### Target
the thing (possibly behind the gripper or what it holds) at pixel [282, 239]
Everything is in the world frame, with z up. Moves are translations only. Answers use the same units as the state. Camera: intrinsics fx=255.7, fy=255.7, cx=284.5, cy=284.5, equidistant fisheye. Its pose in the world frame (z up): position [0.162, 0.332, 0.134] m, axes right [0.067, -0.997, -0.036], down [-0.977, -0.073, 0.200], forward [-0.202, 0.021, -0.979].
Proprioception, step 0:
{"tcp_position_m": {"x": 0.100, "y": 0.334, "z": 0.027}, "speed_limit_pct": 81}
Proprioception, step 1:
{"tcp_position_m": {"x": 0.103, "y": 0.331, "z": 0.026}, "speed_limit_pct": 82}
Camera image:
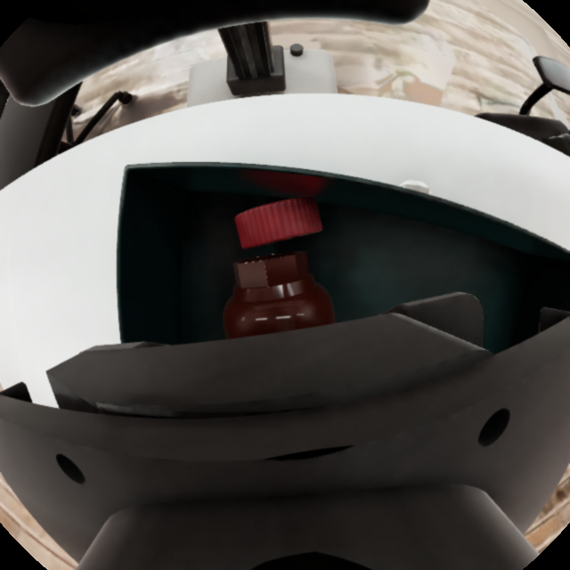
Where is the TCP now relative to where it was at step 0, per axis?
{"x": 0.003, "y": -0.003, "z": -0.001}
